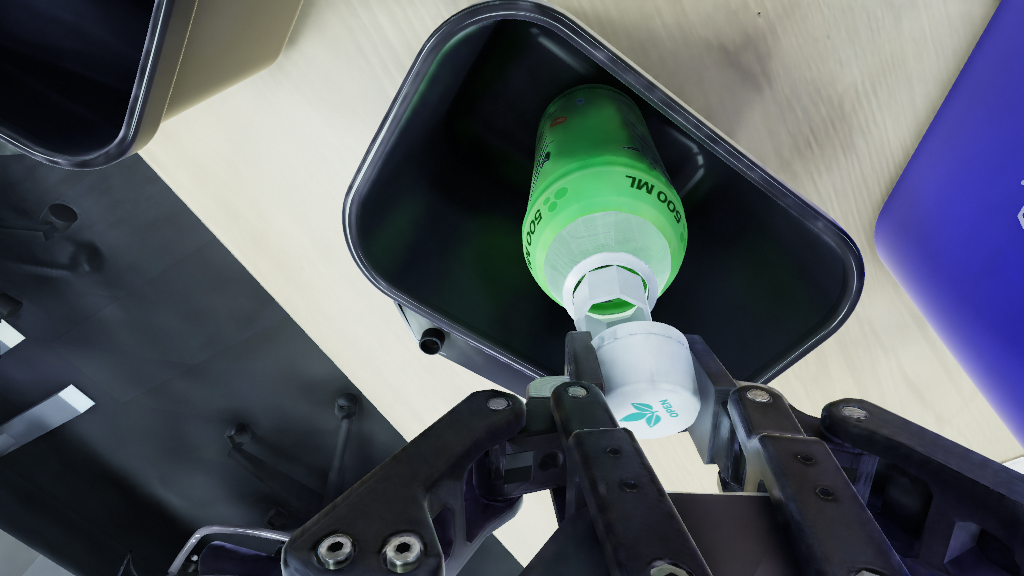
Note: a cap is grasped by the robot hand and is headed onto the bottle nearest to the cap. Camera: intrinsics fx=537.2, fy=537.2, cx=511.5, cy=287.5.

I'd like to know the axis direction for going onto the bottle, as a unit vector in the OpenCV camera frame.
[0.09, -0.53, 0.84]

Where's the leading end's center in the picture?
[636, 351]

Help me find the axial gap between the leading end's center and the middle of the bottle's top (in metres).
0.0103 m

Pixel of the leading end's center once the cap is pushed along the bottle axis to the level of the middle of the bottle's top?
[632, 331]

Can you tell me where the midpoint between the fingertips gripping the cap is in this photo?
[630, 360]

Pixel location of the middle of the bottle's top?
[613, 326]

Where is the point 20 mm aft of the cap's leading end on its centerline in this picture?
[645, 412]

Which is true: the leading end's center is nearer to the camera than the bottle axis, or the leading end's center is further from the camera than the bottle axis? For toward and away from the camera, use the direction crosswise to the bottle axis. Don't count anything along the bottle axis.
Further

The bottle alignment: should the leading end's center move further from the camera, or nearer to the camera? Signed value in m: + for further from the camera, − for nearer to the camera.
-0.0026

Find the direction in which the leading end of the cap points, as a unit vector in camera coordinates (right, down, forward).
[0.04, -0.73, 0.68]

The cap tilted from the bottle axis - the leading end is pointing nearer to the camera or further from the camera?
Nearer
